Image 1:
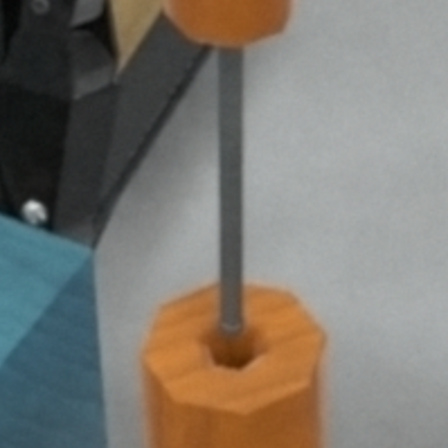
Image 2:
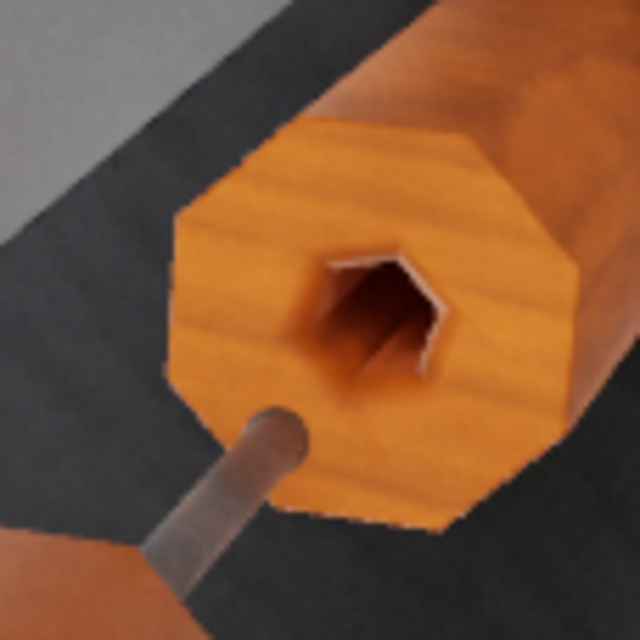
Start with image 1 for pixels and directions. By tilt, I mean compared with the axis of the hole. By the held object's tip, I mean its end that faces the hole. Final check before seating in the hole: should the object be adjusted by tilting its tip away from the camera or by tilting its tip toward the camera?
It should be adjusted by tilting its tip 5° away from the camera.
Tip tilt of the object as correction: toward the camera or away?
As correction, the tip should be tilted 5° away from the camera.
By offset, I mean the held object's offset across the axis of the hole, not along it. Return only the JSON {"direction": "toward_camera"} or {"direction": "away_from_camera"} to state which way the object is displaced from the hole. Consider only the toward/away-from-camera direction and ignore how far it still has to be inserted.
{"direction": "toward_camera"}
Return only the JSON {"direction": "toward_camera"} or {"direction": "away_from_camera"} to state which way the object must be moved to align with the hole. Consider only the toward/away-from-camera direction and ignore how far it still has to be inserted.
{"direction": "away_from_camera"}
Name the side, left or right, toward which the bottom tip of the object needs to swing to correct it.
right
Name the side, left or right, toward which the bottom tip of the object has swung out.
left
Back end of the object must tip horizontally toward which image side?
Left
